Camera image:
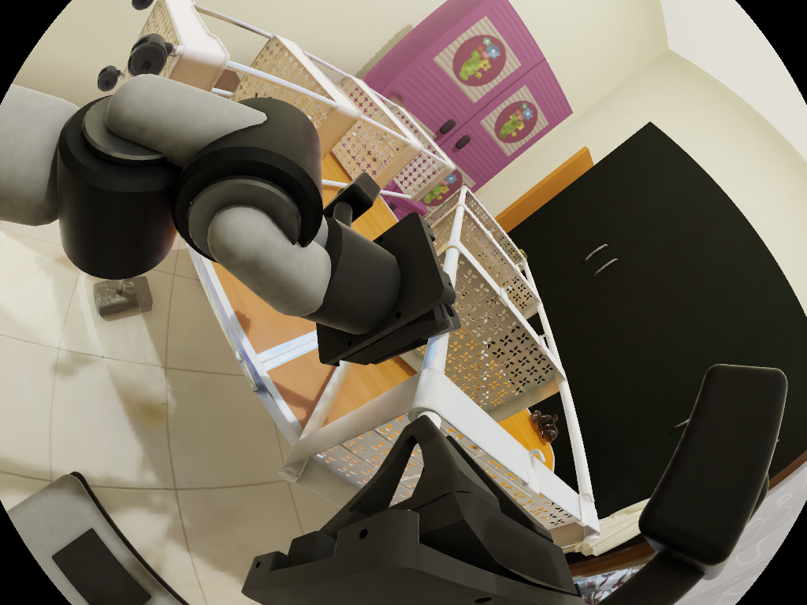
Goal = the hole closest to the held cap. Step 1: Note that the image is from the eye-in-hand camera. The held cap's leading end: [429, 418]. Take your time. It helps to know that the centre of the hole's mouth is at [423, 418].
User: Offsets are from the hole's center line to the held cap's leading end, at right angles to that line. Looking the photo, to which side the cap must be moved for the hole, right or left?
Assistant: Left
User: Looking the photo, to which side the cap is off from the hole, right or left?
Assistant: Right
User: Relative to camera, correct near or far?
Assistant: Far
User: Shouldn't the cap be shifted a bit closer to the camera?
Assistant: No
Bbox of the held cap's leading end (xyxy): [418, 410, 441, 425]
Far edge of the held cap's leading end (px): [428, 425]
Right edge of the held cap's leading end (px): [441, 421]
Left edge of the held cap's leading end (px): [418, 415]
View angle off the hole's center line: 52 degrees
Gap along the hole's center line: 2 mm
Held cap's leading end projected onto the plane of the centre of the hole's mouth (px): [430, 415]
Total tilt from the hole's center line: 3 degrees
